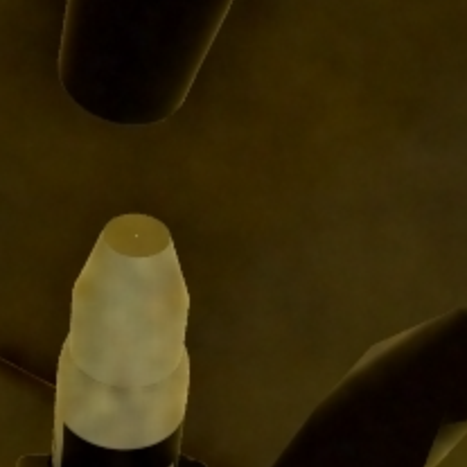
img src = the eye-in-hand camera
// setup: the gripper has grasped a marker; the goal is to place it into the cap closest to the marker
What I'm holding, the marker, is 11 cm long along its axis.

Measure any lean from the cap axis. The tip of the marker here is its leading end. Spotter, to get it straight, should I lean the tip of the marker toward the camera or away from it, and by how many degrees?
Toward the camera, 5°
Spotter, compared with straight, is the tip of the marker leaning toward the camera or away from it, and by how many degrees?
Away from the camera, 5°
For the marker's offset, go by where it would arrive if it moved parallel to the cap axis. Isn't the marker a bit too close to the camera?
Yes
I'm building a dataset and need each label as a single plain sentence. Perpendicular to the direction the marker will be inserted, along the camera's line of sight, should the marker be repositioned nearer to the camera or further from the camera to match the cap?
It should be repositioned further from the camera.
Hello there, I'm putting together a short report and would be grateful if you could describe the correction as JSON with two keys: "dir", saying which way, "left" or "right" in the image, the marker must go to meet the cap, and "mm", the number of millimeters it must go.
{"dir": "left", "mm": 7.5}
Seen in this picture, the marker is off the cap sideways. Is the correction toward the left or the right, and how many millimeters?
Toward the left, 7.5 mm
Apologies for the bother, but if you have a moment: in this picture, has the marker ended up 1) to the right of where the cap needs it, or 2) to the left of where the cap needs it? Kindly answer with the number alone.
1
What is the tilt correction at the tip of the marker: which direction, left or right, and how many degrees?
Right, 11°
